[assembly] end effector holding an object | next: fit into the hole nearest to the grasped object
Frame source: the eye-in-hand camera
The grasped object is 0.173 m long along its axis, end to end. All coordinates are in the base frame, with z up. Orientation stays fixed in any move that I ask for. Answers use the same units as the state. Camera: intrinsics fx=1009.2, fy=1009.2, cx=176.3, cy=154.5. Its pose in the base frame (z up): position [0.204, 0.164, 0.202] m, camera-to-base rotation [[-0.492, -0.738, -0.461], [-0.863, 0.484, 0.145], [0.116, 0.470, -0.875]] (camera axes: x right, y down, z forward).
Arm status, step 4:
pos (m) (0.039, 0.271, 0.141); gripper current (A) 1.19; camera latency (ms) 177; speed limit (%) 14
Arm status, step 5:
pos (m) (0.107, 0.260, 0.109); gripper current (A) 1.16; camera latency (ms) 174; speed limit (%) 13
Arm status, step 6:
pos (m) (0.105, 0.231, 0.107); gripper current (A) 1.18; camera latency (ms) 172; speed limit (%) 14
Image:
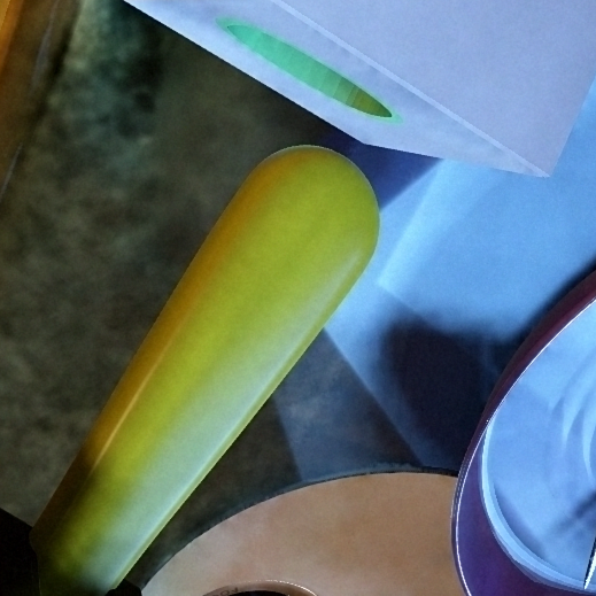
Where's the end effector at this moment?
(0.105, 0.231, 0.107)
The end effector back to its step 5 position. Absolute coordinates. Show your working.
Now at (0.105, 0.231, 0.107)
Move by (0.002, 0.029, 0.002)
x: 0.105 + 0.002 = 0.107
y: 0.231 + 0.029 = 0.260
z: 0.107 + 0.002 = 0.109
Answer: (0.107, 0.260, 0.109)
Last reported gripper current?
1.18 A
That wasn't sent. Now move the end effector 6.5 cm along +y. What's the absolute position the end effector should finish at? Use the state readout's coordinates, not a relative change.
(0.105, 0.296, 0.107)
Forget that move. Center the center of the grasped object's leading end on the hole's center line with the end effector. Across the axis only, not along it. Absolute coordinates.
(0.110, 0.238, 0.099)
